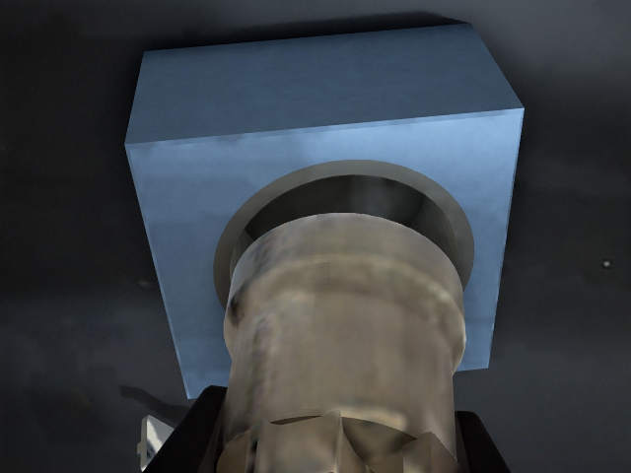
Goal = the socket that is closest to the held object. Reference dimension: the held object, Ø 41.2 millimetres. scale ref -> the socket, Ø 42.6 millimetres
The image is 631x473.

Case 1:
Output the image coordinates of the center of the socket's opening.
(345, 271)

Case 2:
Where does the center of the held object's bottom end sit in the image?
(346, 297)

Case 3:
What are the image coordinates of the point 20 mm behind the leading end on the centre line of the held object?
(339, 391)

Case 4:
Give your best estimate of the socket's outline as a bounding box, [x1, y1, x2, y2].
[229, 174, 457, 351]

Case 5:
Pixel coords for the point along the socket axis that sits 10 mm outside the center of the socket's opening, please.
(352, 309)

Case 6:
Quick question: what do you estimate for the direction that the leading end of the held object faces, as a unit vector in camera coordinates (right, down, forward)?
[0.08, -0.67, 0.74]

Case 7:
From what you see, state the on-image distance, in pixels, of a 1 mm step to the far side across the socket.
4.1

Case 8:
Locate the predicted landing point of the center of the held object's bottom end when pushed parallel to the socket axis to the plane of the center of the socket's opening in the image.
(341, 273)

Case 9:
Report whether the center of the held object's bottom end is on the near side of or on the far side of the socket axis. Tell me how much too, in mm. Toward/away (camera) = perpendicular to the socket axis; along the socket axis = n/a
0.2 mm to the far side

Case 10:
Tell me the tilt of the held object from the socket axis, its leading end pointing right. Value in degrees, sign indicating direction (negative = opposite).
9.9

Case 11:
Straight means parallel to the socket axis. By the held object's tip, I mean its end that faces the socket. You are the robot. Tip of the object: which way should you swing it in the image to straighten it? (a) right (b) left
b

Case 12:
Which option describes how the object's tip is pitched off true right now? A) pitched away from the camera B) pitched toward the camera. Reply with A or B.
B

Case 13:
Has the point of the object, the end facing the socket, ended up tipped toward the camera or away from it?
Toward the camera
